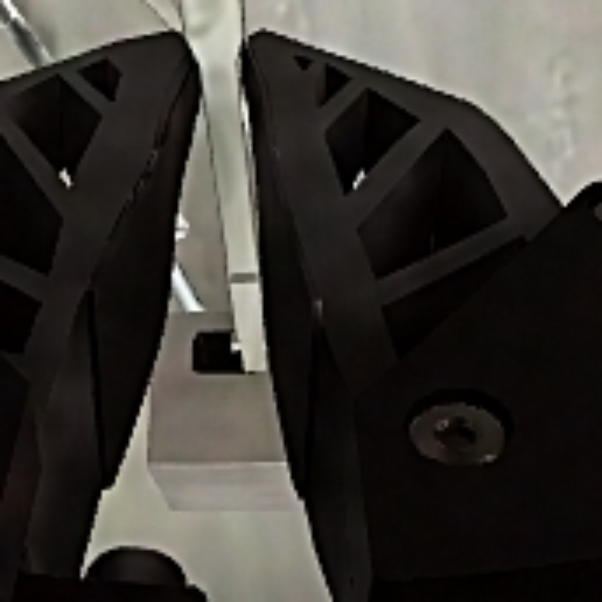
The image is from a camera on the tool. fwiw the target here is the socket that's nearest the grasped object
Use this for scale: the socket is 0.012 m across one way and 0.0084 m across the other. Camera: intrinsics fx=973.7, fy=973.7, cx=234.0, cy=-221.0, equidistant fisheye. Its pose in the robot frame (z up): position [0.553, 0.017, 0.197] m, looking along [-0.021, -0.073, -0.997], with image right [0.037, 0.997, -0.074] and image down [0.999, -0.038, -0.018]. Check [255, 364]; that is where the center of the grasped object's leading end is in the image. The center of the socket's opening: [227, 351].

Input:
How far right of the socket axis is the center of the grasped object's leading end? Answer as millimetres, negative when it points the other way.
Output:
4.6
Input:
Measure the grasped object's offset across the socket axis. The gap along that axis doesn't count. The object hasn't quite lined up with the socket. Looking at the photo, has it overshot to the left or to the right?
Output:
It has overshot to the right.
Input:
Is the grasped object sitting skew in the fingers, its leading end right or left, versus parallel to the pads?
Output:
right
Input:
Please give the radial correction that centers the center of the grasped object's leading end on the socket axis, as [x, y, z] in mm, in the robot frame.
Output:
[-2.8, -5.7, -4.2]
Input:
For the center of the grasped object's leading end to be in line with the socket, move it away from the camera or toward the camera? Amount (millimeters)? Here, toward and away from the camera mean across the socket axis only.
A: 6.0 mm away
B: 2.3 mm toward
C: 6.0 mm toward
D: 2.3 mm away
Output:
A
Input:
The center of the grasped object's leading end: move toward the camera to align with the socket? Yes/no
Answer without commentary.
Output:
no
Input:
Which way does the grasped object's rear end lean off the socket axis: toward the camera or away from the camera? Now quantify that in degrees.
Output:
away, 6 degrees
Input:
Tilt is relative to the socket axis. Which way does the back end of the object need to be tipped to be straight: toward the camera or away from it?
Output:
The back end needs to be tipped toward the camera.
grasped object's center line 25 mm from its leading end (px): [246, 294]
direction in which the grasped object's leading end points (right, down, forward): [0.07, 0.89, 0.46]
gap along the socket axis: 5.6 mm
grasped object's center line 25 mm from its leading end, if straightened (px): [246, 307]
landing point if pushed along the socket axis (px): [256, 375]
